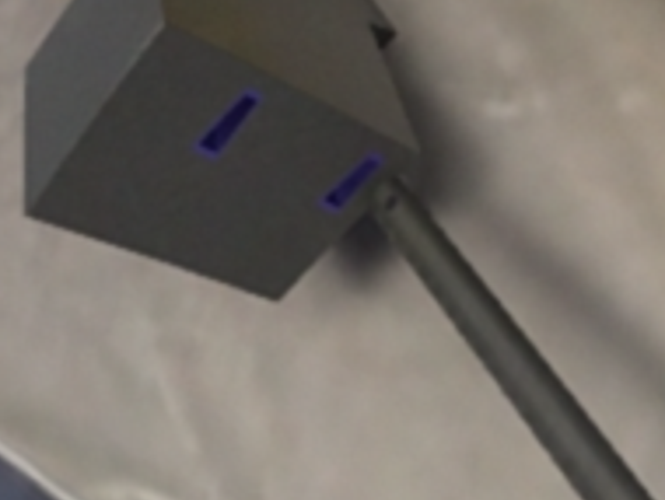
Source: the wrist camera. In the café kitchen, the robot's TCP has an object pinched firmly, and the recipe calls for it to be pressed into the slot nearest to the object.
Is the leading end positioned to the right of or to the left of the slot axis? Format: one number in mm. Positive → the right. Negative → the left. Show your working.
Leading end at (379,187), slot at (353,183)
Gap along the axis ≈ 0.6 mm
Pushed straight in, it lands at (379,185)
Its miss has a component of 23.0 px to the right
Scale that way ≈ 4.59 px/mm
Offset = 23.0 / 4.59 = 5.0 mm
Answer: 5.0

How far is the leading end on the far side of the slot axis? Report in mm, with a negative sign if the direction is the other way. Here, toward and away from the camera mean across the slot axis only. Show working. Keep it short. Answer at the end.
Leading end at (379,187), slot at (353,183)
Gap along the axis ≈ 0.6 mm
Pushed straight in, it lands at (379,185)
Its miss has a component of 11.1 px further from the camera
Scale that way ≈ 3.22 px/mm
Offset = 11.1 / 3.22 = 3.4 mm
Answer: 3.4

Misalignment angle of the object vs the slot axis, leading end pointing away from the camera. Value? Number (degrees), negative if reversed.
3

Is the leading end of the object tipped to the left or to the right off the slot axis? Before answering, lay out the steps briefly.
Leading end at (379,187)
50 mm back along its center line: (482,321)
If it were straight, that would be at (438,351)
The difference has a component of 51.3 px to the right
At about 5.2 px/mm, that's 51.3 / 5.2 = 9.9 mm
Its back end leans asin(9.9 / 50) = 11° that way, so its leading end points to the left
Answer: Left

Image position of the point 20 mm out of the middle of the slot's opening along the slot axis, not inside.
(373,243)

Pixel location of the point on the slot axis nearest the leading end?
(354,184)
